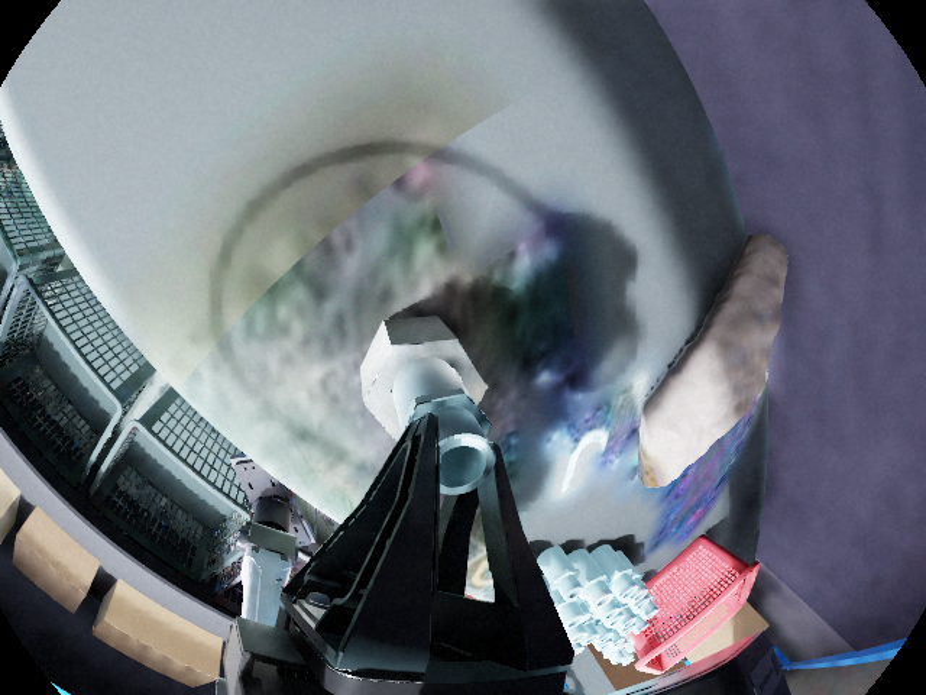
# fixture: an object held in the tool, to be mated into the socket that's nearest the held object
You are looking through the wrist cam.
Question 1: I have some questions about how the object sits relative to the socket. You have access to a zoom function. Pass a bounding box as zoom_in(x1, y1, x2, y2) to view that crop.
zoom_in(300, 320, 500, 520)
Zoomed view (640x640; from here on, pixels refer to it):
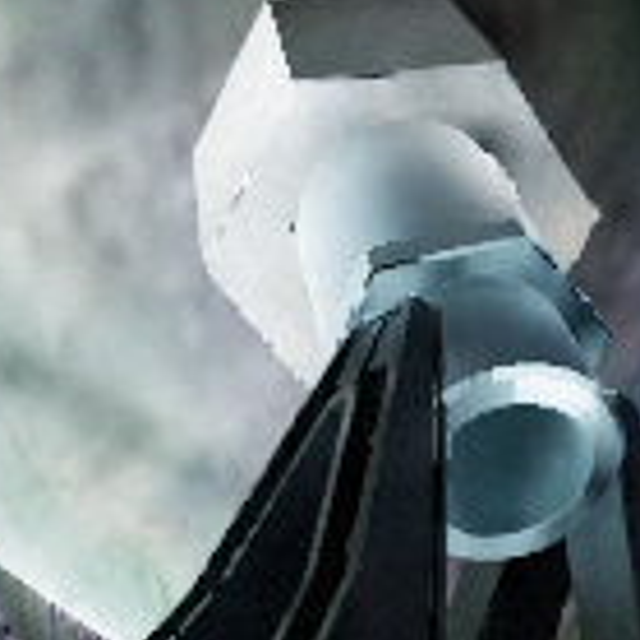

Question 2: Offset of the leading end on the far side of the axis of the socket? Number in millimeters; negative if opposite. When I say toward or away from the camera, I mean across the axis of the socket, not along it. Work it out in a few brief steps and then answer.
Leading end at [401, 218], socket at [407, 242]
Gap along the axis ≈ 1.1 mm
Pushed straight in, it lands at [400, 214]
Its miss has a component of 28.3 px towards the camera
Scale that way ≈ 5.98 px/mm
Offset = 28.3 / 5.98 = 4.7 mm
=> -4.7

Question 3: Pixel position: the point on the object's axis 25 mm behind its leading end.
[437, 302]

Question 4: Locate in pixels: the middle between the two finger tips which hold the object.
[492, 374]

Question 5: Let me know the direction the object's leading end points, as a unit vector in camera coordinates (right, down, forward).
[-0.27, -0.33, 0.90]

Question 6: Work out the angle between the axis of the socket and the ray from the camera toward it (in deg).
29
